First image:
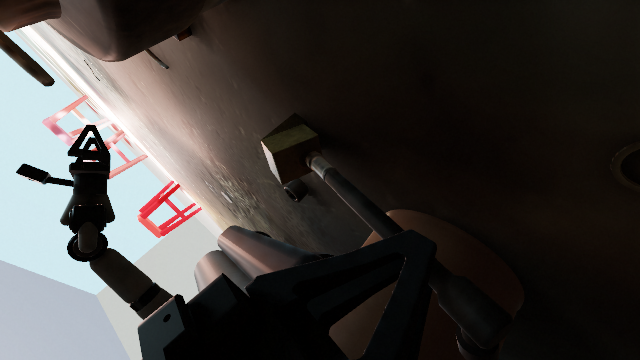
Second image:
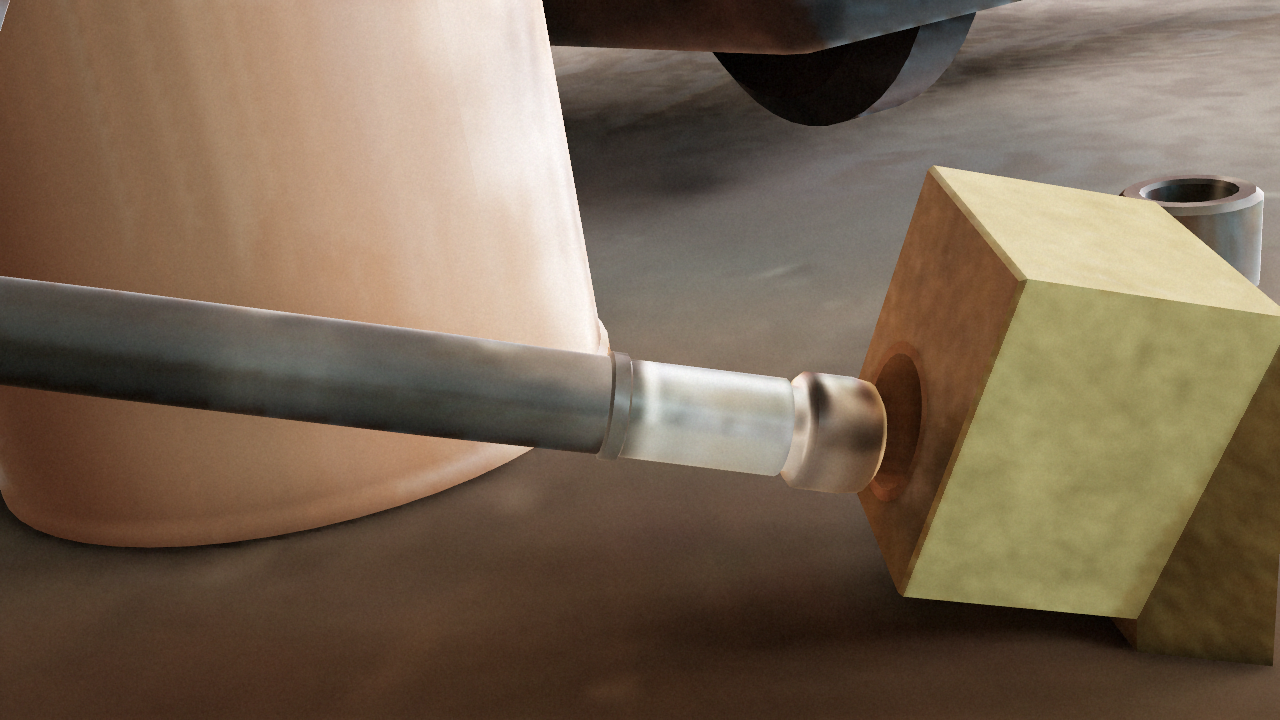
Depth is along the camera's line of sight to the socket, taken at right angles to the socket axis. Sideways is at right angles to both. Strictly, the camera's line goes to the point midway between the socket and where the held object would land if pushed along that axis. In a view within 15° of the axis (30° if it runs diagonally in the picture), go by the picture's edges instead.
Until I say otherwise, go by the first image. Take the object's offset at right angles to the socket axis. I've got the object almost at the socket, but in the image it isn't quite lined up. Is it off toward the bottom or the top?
top
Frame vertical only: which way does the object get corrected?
Toward the bottom
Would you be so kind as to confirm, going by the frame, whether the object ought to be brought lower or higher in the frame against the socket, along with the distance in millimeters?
Lower, 2.4 mm
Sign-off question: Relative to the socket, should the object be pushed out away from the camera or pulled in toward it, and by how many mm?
In toward the camera, 1.7 mm
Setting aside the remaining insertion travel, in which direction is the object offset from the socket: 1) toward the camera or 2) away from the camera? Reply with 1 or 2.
2
